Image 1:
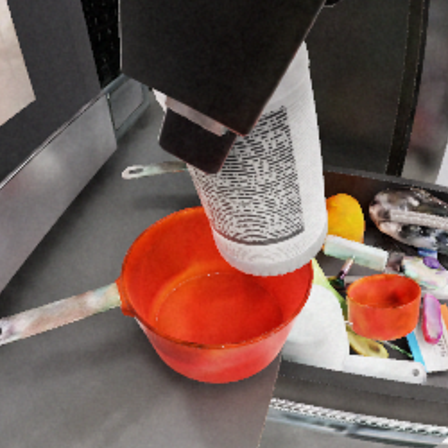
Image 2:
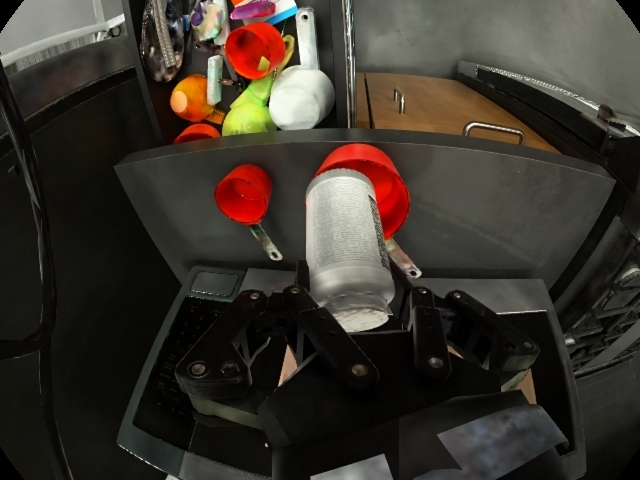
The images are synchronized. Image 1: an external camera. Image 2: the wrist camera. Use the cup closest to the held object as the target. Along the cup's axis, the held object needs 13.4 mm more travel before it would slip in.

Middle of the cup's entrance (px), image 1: (215, 264)
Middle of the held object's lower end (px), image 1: (271, 233)
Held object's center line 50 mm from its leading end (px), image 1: (252, 147)
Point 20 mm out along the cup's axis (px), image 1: (214, 234)
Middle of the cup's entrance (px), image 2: (357, 207)
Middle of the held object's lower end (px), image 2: (340, 192)
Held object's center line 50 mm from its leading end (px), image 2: (345, 245)
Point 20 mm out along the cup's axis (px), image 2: (356, 222)
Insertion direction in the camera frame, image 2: [0.13, -0.69, 0.71]
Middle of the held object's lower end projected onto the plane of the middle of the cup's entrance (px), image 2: (341, 183)
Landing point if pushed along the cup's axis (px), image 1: (270, 253)
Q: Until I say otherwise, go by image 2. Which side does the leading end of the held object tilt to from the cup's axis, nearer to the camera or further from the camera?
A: Nearer
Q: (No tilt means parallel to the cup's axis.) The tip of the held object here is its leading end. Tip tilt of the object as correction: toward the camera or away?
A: As correction, the tip should be tilted 10° away from the camera.
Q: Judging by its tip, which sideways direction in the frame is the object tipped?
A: Left
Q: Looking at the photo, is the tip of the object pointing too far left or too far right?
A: It's pointing too far left.
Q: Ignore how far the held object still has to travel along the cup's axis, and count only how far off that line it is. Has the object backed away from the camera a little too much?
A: No
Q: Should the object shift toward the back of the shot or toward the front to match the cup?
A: Toward the back
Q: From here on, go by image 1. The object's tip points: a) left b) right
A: b
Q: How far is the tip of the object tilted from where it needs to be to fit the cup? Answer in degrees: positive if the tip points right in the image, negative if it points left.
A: +12°
